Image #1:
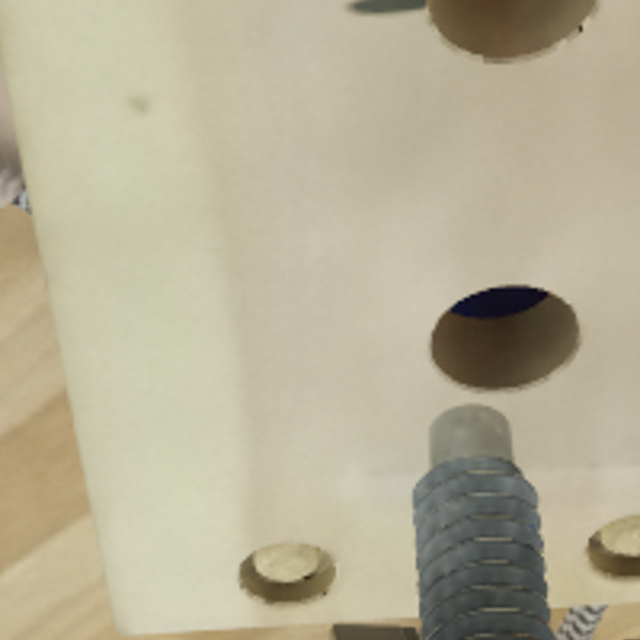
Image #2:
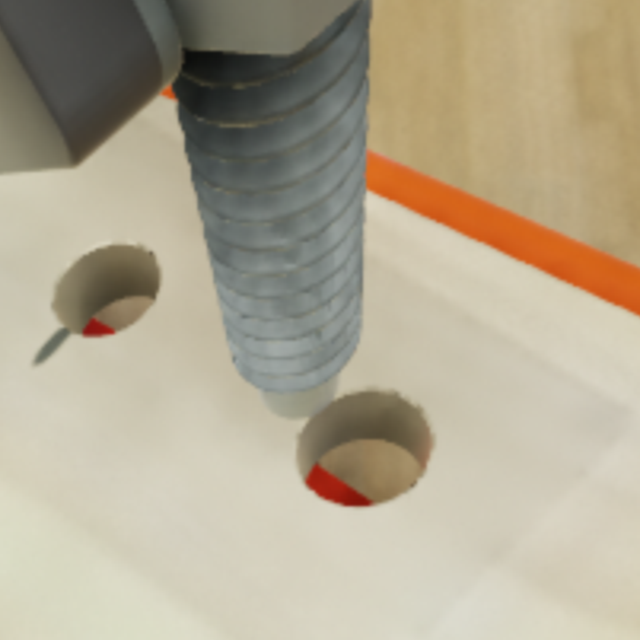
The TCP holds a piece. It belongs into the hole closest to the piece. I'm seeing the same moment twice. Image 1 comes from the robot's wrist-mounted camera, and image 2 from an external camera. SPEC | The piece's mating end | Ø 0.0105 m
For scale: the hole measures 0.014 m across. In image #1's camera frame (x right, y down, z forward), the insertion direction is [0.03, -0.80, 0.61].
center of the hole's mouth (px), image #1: [504, 341]
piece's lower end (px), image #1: [468, 427]
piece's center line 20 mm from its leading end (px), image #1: [484, 608]
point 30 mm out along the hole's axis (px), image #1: [539, 585]
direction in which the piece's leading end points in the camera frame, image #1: [0.04, -0.83, 0.56]
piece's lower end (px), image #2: [298, 386]
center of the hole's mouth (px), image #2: [362, 446]
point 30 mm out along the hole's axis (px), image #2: [358, 232]
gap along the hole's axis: 13.9 mm
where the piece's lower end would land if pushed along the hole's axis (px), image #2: [308, 462]
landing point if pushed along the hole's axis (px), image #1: [455, 319]
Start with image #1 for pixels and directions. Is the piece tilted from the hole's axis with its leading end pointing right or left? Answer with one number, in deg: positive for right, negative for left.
1.7
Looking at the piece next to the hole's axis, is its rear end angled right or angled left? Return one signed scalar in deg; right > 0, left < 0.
-1.7
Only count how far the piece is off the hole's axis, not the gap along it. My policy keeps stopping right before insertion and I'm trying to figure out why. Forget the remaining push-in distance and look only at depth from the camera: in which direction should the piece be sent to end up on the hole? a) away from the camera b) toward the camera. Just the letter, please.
a
